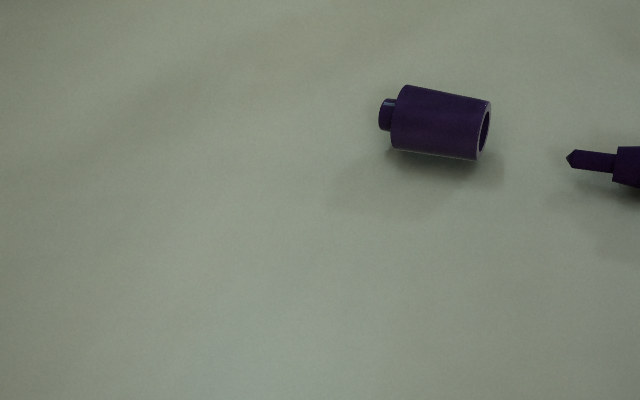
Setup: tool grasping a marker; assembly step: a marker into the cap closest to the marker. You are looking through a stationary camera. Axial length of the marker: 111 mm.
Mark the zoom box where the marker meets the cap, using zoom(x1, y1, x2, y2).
zoom(410, 20, 640, 250)
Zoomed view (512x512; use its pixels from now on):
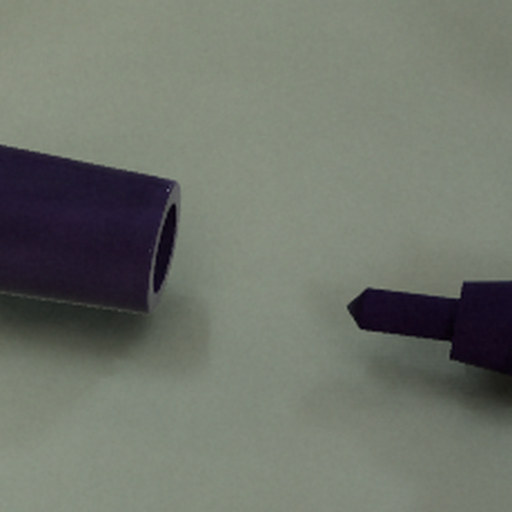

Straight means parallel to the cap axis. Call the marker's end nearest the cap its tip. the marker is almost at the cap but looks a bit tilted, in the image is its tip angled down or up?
its tip is angled down.

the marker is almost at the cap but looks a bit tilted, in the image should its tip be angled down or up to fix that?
its tip should be angled up.

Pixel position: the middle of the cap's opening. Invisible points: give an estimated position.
[165, 248]

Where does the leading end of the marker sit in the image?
[345, 306]

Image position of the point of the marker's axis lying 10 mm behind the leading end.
[437, 318]

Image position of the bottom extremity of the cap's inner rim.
[155, 294]

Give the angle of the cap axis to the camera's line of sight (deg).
81°

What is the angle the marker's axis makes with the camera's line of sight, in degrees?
86°

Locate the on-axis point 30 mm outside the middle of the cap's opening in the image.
[424, 294]

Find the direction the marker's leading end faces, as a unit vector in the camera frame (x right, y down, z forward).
[-0.90, -0.16, 0.40]

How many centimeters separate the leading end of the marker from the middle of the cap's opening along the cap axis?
2.19 cm

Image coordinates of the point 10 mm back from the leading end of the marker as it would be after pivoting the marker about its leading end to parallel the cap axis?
[436, 322]

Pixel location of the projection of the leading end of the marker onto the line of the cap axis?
[351, 281]

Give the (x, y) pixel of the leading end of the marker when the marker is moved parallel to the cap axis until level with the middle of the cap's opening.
[160, 272]
